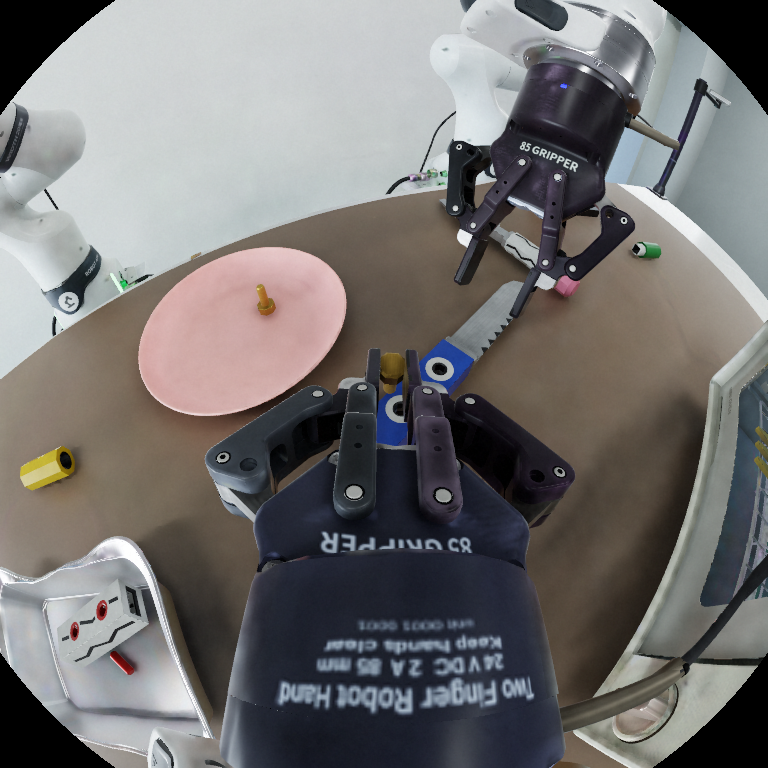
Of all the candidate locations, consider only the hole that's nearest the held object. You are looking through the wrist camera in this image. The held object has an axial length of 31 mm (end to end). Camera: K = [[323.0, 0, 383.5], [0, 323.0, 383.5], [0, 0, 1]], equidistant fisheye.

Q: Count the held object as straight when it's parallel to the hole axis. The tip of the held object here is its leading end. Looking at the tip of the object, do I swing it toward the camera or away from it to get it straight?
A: Toward
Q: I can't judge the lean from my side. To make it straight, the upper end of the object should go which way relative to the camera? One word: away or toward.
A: away
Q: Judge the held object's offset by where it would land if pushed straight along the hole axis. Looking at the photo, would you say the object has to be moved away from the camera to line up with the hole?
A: No
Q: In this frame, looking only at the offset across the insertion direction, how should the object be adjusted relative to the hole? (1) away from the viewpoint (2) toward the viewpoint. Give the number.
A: 2
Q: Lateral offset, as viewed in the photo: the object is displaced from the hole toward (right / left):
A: Left
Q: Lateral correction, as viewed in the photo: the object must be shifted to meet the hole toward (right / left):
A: Right
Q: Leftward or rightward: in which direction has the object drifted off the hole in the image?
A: Leftward
